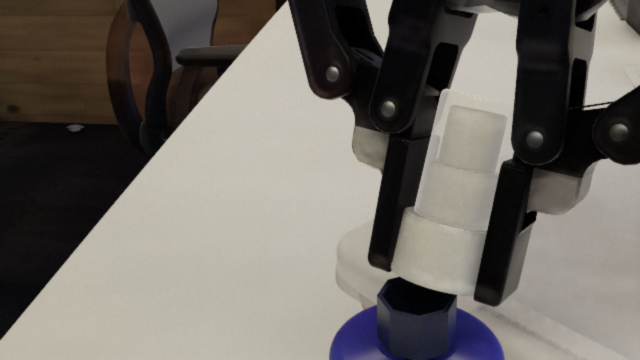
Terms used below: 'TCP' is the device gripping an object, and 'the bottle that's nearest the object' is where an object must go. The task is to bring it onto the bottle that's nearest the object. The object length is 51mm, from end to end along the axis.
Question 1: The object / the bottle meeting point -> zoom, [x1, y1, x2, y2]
[230, 20, 570, 360]
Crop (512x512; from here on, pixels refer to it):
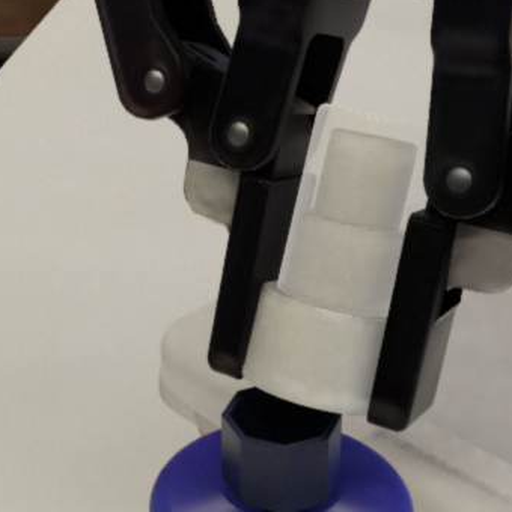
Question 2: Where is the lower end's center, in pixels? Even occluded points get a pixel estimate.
(316, 389)
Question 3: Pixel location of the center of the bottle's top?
(281, 413)
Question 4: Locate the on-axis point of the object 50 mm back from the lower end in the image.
(378, 120)
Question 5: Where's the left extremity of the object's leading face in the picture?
(241, 372)
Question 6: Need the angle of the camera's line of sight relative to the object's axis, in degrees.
76 deg
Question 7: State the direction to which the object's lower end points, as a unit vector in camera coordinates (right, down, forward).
[-0.20, 0.97, 0.15]
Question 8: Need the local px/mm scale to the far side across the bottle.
3.1
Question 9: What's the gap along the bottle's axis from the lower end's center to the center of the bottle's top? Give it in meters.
0.0054 m
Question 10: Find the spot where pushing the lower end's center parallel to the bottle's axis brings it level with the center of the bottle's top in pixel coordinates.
(315, 414)
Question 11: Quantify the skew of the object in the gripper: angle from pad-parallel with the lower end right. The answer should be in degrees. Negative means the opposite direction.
0
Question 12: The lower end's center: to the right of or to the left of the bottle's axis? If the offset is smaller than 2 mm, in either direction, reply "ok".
right
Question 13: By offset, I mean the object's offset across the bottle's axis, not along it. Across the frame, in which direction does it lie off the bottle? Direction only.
right
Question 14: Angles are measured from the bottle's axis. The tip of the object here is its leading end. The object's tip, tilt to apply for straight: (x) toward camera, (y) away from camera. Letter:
y
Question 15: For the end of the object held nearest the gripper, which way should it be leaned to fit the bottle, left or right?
left
